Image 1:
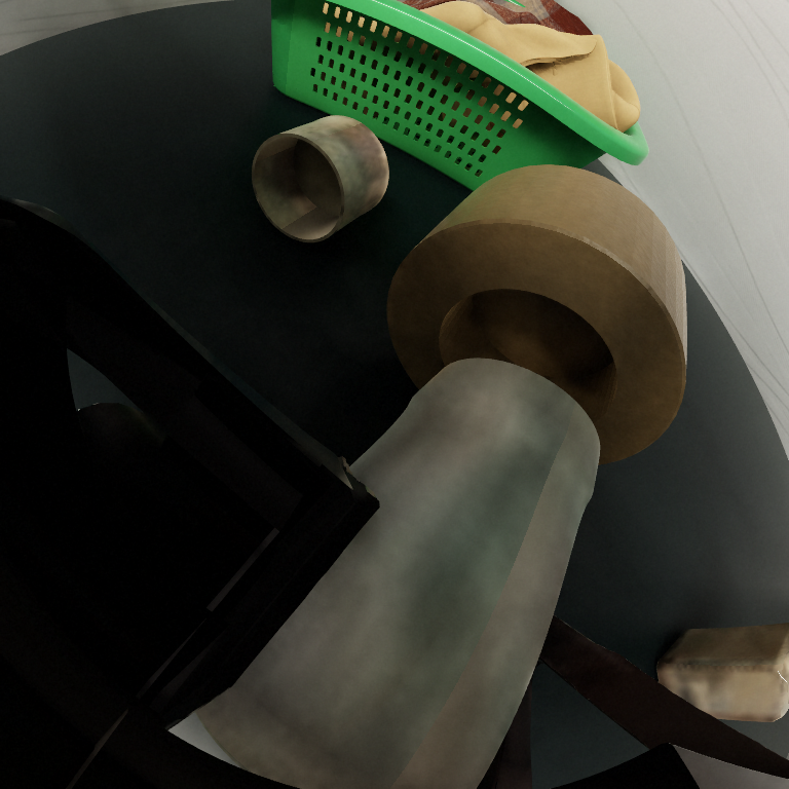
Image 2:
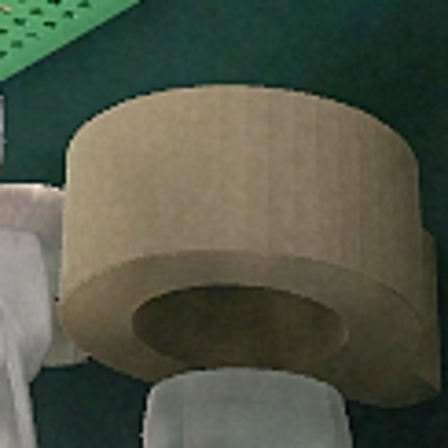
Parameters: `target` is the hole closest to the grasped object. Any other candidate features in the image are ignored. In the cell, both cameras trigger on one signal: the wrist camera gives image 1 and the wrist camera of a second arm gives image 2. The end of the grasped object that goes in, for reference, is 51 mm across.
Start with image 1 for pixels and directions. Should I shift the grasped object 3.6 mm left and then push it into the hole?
Not yet. Tilt the grasped object's rear end 3° right and 4° toward the camera, pivoting on its leading end. Then make that move, and push it straight in.
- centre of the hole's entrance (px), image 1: x=523, y=370
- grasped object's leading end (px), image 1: x=512, y=426
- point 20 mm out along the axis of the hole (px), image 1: x=498, y=423
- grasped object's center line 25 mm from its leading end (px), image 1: x=465, y=510
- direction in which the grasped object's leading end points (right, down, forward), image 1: [0.55, -0.71, 0.44]
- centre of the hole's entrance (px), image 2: x=238, y=329
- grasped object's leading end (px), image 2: x=245, y=398
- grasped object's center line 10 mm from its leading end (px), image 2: x=246, y=439
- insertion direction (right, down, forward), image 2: [0.12, -0.81, 0.58]
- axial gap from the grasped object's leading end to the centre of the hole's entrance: 19.1 mm
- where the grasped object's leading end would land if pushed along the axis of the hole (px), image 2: x=245, y=324
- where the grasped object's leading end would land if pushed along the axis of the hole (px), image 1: x=535, y=375
